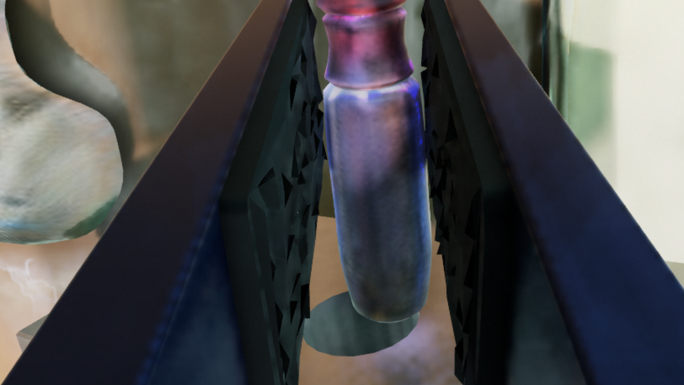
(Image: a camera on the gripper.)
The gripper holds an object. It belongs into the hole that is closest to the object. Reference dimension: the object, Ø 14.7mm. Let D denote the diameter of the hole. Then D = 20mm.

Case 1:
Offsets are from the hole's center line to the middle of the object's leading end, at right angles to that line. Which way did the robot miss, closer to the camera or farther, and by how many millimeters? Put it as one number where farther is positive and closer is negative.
-2.0 mm
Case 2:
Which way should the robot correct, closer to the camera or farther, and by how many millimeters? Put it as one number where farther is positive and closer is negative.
+2.0 mm
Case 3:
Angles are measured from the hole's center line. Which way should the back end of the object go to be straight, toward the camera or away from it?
Away from the camera, by 5°.
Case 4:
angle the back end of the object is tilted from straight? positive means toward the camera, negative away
+5°
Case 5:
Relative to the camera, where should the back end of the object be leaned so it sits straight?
Away from the camera
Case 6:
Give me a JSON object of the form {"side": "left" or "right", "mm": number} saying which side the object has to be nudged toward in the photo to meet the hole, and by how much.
{"side": "left", "mm": 5.4}
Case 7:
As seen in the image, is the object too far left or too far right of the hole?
Too far right
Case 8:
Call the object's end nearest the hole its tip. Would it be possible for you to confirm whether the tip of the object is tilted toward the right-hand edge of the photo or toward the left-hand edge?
It is tilted toward the left-hand edge.
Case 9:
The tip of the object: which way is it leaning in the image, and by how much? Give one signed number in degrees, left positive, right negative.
3°
